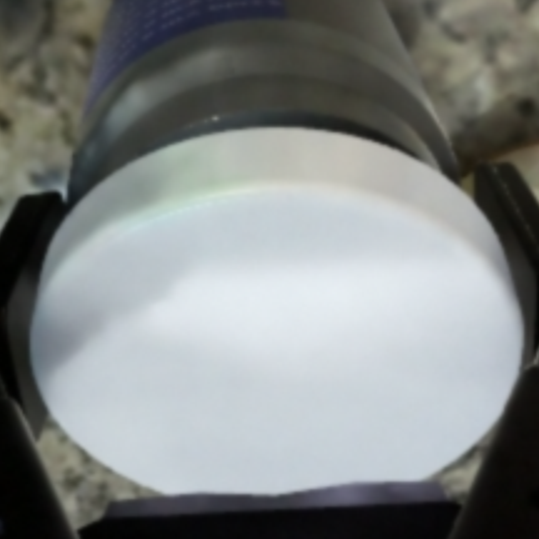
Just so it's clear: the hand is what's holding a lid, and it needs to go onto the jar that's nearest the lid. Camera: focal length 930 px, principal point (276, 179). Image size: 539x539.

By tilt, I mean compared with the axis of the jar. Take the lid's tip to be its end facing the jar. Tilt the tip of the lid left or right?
Left

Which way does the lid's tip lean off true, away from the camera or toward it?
Toward

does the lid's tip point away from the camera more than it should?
no

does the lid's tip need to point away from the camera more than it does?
yes
